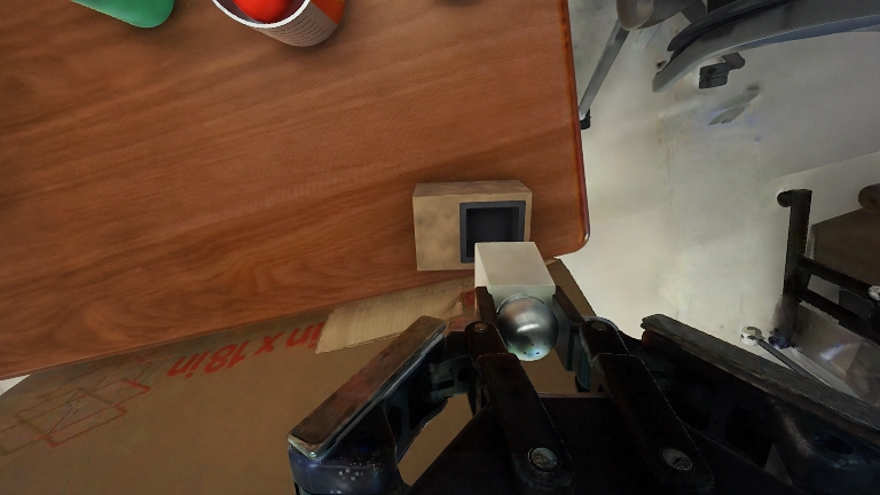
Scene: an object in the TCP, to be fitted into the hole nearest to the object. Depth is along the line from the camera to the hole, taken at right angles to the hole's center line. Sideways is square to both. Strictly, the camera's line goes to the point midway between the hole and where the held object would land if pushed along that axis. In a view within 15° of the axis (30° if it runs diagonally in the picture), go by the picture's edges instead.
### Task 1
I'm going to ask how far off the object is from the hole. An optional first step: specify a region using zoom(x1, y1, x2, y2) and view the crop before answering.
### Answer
zoom(370, 100, 630, 360)
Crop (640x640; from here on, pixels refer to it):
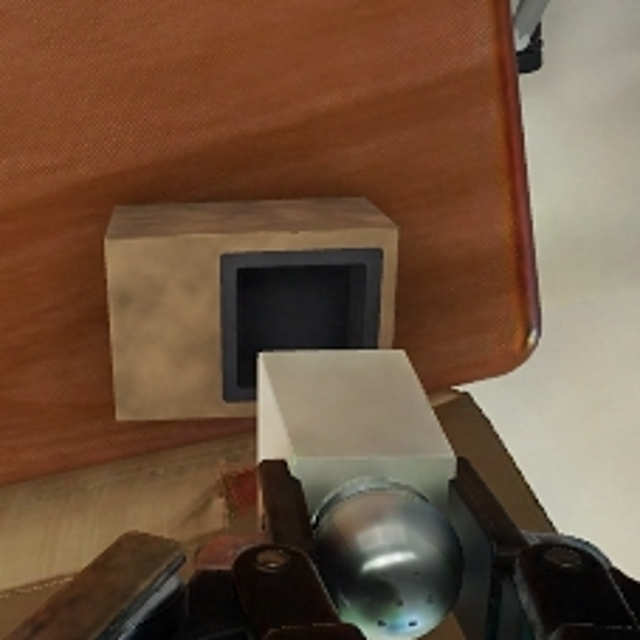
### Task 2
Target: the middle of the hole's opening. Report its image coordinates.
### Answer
[300, 327]
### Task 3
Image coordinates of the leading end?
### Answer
[329, 417]
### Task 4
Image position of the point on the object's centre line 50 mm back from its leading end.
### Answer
[365, 513]
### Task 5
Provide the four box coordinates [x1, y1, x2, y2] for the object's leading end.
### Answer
[257, 348, 404, 482]
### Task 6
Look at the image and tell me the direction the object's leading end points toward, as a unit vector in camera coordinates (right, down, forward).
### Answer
[0.04, -0.30, 0.95]
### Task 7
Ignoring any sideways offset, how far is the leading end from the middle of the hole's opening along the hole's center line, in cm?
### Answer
3.5 cm
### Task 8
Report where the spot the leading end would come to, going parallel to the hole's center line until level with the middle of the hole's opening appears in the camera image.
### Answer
[308, 365]
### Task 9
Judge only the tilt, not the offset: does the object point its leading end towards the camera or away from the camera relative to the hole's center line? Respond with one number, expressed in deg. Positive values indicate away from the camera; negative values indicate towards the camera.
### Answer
4
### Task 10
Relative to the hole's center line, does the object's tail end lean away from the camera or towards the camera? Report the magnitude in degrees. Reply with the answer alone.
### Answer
towards, 4°
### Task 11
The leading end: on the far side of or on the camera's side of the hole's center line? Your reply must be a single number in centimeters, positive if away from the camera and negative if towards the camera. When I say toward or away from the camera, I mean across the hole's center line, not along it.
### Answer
1.2
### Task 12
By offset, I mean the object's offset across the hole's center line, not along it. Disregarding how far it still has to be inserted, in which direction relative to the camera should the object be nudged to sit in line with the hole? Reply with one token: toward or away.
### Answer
toward
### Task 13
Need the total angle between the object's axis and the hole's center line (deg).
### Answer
4°
